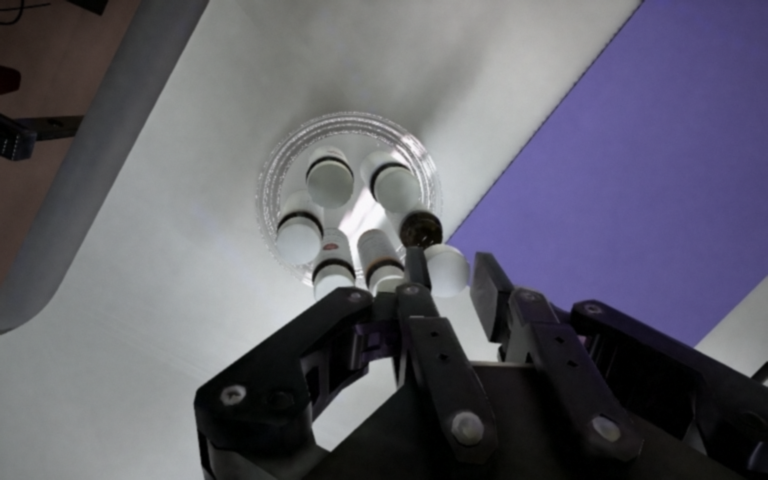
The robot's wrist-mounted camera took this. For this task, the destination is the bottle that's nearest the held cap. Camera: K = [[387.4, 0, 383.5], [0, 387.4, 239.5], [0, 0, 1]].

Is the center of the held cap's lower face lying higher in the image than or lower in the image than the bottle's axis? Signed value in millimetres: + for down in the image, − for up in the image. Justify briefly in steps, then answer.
Leading end at (439, 265), bottle at (425, 238)
Gap along the axis ≈ 27.0 mm
Pushed straight on, it lands at (424, 245)
Its miss has a component of 7.3 px down in the image
Scale that way ≈ 1.8 px/mm
Offset = 7.3 / 1.8 = 4.1 mm
Answer: 4.1

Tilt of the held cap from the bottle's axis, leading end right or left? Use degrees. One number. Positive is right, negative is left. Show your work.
Leading end at (439, 265)
10 mm back along its center line: (444, 272)
If it were straight, that would be at (445, 274)
The difference has a component of 1.1 px left
At about 2.22 px/mm, that's 1.1 / 2.22 = 0.5 mm
Its back end leans asin(0.5 / 10) = 3° that way, so its leading end points right
Answer: 3

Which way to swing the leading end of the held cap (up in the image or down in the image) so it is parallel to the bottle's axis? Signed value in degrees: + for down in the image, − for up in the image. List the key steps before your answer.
Leading end at (439, 265)
10 mm back along its center line: (444, 272)
If it were straight, that would be at (445, 274)
The difference has a component of 2.1 px up in the image
At about 2.11 px/mm, that's 2.1 / 2.11 = 1.0 mm
Its back end leans asin(1.0 / 10) = 6° that way, so its leading end points down in the image
Answer: -6

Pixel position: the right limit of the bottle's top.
(442, 237)

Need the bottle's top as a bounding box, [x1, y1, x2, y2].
[408, 221, 442, 254]

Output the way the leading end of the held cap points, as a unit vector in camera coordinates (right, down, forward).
[-0.10, -0.23, 0.97]

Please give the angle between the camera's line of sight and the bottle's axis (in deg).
24

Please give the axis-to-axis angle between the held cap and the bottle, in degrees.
6
